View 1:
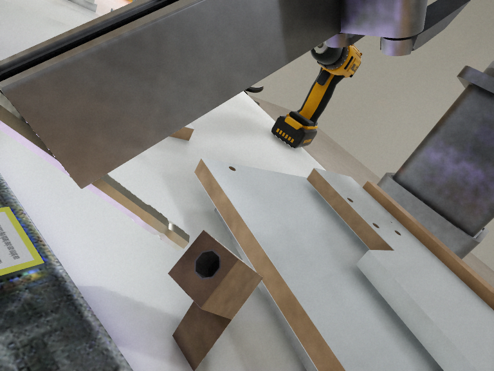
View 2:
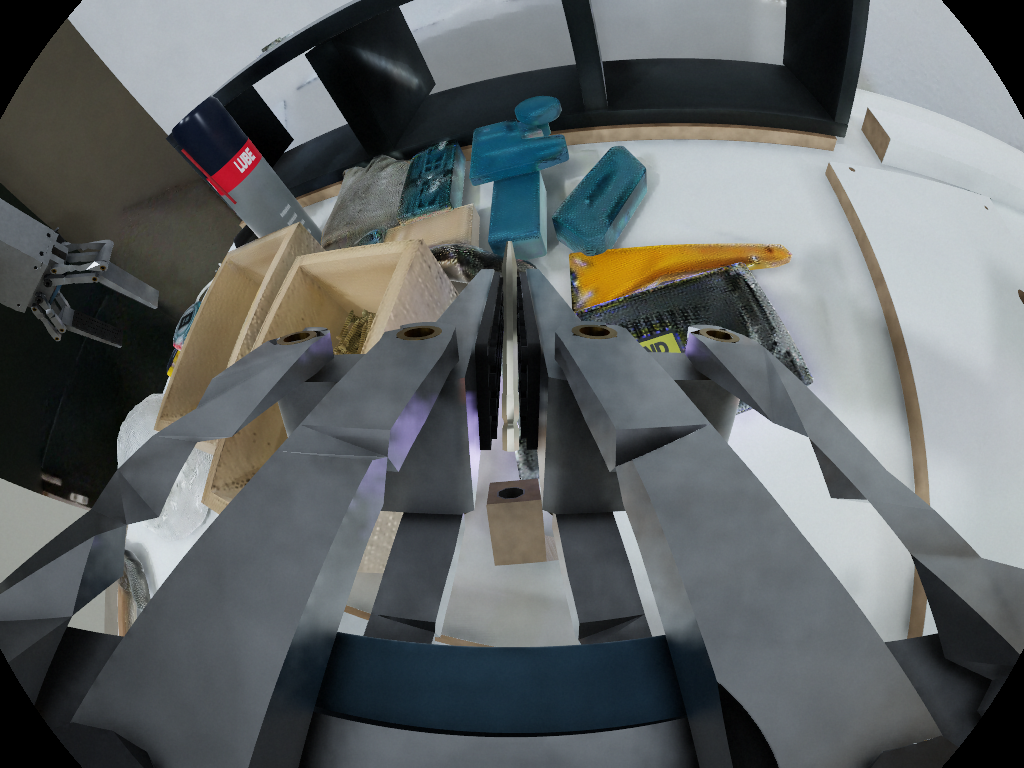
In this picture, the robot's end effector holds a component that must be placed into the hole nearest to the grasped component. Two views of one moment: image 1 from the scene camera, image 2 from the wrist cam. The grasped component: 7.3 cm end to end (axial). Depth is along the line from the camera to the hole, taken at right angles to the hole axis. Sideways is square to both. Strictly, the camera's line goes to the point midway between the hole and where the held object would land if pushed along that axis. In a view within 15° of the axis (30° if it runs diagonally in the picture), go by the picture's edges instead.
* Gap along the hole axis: 18.2 mm
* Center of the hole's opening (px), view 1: (207, 264)
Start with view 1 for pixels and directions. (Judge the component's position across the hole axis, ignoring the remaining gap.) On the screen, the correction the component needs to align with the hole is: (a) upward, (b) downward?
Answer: (b) downward
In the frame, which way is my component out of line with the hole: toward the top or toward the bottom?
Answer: top
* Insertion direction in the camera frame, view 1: [0.35, 0.47, 0.81]
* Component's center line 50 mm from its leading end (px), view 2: (509, 307)
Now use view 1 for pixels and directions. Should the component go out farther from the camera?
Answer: No
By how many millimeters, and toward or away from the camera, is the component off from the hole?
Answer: 1.5 mm away from the camera.
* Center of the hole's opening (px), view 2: (510, 492)
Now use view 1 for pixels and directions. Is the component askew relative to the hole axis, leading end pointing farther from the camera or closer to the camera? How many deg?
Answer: Closer, 5 degrees
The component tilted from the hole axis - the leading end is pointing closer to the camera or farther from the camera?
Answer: Closer
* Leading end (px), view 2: (510, 448)
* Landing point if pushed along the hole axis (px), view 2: (515, 494)
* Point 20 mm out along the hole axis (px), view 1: (178, 246)
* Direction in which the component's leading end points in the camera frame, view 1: [0.40, 0.53, 0.75]
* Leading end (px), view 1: (181, 241)
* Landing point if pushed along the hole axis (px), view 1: (207, 257)
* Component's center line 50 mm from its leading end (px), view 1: (42, 141)
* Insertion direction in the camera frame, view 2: [0.10, 0.98, 0.15]
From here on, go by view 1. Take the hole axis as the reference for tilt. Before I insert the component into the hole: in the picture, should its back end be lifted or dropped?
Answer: Dropped
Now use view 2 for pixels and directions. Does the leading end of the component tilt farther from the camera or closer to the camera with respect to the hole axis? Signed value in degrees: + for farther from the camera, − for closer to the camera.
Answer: +1
